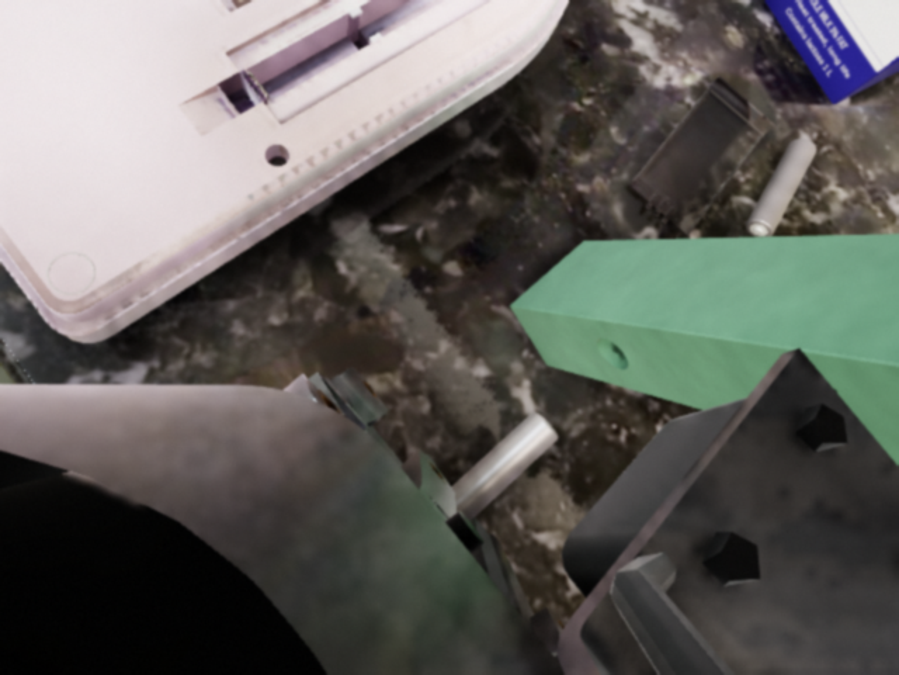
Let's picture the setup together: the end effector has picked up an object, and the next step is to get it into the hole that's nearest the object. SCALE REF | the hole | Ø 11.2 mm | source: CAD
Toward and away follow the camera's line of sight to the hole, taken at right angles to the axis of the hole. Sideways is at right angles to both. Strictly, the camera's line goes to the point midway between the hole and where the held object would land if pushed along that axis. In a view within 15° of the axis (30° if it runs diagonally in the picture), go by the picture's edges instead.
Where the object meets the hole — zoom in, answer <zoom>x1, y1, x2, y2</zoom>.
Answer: <zoom>420, 290, 670, 540</zoom>
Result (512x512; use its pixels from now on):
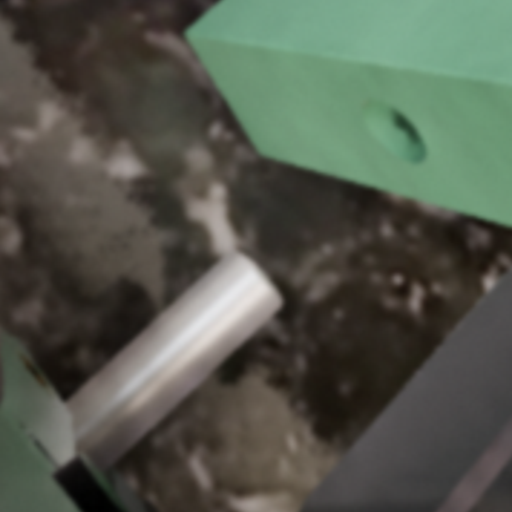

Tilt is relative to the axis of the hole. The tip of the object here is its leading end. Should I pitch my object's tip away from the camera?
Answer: Yes.

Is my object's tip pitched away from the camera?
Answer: No.

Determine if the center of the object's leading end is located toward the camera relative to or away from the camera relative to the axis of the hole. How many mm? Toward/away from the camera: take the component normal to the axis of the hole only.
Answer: Away, 11.7 mm

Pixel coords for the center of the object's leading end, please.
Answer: (260, 274)

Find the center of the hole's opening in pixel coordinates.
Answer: (393, 131)

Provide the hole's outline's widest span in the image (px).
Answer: 85 px

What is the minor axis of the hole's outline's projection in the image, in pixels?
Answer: 36 px

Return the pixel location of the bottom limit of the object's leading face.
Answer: (286, 302)

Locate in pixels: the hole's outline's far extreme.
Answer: (381, 143)

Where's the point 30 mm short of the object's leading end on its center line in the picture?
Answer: (100, 422)

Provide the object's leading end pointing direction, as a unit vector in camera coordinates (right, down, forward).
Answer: [0.75, -0.66, 0.12]

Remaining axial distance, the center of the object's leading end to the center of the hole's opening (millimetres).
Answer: 24.1 mm

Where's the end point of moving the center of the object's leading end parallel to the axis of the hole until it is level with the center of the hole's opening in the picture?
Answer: (376, 163)
